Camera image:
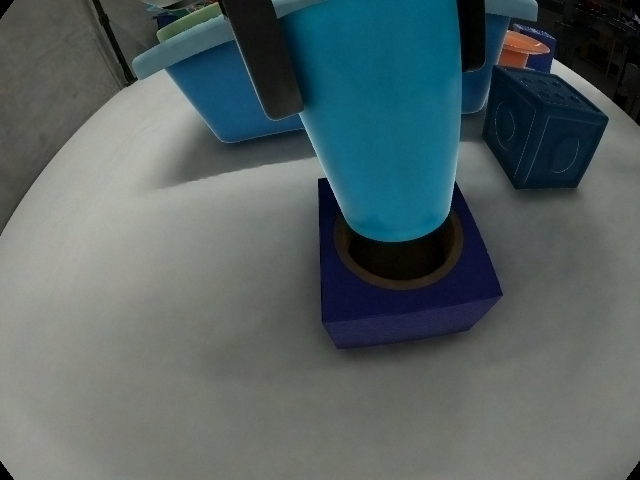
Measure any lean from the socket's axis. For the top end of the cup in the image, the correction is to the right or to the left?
right
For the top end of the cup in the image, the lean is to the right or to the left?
left
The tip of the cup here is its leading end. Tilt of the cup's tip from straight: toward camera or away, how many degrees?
Toward, 10°
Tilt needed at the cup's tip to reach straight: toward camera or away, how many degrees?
Away, 10°
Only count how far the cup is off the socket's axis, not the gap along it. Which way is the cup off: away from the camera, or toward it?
away
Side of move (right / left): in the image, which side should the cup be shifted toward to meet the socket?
Right
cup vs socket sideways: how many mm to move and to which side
1.2 mm, right
